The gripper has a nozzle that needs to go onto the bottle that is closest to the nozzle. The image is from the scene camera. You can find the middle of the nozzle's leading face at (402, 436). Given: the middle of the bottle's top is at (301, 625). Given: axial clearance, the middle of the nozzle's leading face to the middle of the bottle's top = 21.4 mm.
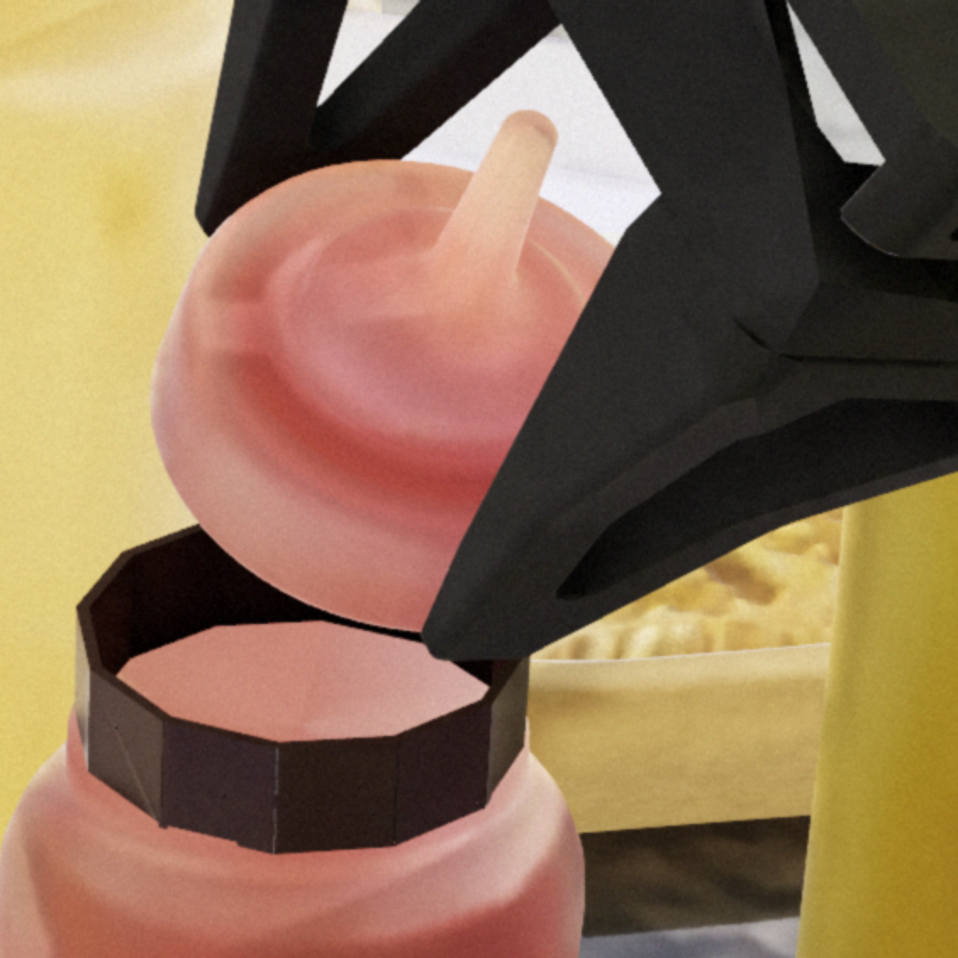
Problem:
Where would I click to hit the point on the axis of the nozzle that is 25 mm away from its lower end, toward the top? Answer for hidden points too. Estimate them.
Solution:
(462, 297)

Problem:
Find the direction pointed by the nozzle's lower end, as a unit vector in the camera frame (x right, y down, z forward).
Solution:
[-0.28, 0.55, 0.79]

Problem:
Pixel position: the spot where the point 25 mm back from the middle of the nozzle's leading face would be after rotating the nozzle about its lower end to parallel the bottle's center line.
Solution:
(415, 232)

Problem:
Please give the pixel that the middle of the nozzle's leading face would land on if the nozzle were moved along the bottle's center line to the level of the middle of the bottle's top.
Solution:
(392, 604)

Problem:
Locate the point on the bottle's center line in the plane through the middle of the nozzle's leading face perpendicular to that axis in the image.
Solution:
(309, 456)

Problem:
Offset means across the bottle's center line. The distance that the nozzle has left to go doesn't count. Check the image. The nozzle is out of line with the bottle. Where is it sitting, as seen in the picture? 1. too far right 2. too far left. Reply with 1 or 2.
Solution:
1

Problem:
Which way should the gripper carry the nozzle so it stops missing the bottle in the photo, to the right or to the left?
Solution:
It should carry it to the left.

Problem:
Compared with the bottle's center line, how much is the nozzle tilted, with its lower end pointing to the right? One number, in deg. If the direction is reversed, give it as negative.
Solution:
-12

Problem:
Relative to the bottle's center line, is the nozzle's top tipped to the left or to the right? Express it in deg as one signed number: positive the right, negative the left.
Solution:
12

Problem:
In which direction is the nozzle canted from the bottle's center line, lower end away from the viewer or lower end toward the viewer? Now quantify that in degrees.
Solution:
23° away

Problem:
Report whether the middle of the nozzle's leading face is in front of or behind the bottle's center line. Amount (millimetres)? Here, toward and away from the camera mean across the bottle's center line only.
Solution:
5.4 mm behind

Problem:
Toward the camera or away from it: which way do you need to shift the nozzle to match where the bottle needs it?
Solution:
Toward

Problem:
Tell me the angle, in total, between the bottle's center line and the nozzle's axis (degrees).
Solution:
26
